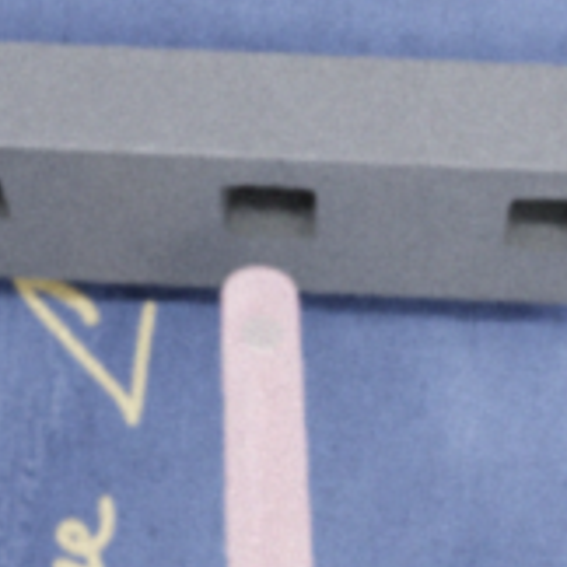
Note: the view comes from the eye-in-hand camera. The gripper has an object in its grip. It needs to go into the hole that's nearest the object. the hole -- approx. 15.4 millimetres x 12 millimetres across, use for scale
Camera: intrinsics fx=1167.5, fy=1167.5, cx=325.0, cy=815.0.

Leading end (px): [258, 283]
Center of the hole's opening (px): [269, 213]
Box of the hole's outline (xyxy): [218, 184, 316, 240]
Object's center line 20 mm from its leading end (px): [262, 389]
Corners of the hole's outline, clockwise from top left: [218, 184], [315, 188], [316, 240], [225, 236]
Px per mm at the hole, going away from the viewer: 4.3
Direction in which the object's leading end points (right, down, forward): [-0.05, -0.94, 0.34]

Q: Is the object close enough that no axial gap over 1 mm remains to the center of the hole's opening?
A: No
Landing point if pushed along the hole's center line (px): [267, 175]
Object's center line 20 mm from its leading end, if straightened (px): [248, 401]

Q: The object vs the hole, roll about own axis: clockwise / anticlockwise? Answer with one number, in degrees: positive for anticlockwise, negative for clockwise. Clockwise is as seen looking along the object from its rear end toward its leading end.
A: -6

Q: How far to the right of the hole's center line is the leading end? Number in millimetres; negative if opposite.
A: -0.7

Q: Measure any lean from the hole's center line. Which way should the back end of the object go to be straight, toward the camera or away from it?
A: Away from the camera, by 8°.

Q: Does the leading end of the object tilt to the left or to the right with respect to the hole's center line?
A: Left

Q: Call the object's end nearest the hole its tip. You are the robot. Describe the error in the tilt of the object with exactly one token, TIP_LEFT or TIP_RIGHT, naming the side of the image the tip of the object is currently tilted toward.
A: TIP_LEFT

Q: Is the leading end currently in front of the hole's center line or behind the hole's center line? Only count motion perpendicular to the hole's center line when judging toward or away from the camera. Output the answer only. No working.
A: In front

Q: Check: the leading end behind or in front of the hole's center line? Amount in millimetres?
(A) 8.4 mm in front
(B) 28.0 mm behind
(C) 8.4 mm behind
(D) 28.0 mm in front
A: A
